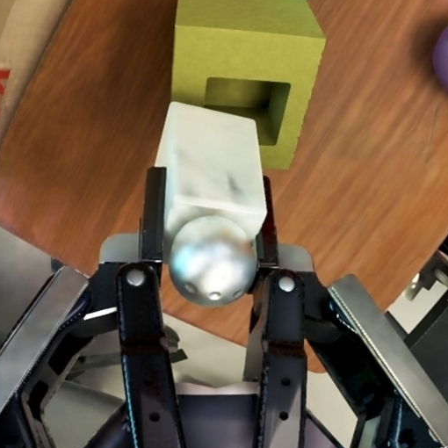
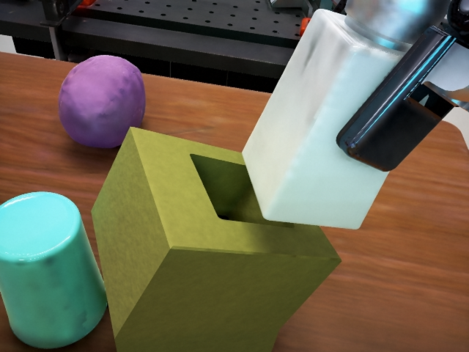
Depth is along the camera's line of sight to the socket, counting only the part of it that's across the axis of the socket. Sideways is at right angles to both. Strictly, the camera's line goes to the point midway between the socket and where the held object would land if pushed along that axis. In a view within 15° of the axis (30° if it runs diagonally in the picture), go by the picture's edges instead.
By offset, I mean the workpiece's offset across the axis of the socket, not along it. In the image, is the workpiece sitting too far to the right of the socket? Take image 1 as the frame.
No
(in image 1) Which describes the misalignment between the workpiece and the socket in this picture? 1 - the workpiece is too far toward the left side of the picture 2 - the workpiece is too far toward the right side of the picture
1
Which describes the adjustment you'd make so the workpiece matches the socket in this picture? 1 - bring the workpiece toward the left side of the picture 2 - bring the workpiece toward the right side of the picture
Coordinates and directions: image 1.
2
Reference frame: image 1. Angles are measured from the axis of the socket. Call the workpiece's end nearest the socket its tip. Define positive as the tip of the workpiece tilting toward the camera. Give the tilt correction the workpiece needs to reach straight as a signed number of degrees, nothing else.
11
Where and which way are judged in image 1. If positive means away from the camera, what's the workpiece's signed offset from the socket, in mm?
+1.7 mm
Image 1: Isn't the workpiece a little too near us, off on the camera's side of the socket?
No
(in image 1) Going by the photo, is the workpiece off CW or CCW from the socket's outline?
It's off 11° CW.
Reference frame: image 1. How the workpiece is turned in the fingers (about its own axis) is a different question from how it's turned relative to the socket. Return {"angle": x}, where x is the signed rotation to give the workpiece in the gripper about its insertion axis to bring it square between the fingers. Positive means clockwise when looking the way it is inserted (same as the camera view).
{"angle": -9}
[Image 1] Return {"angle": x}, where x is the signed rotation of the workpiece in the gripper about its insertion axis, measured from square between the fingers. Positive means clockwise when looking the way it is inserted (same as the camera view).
{"angle": 9}
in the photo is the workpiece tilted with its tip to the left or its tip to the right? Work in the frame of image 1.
left
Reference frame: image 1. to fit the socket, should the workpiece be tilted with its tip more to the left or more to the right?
right
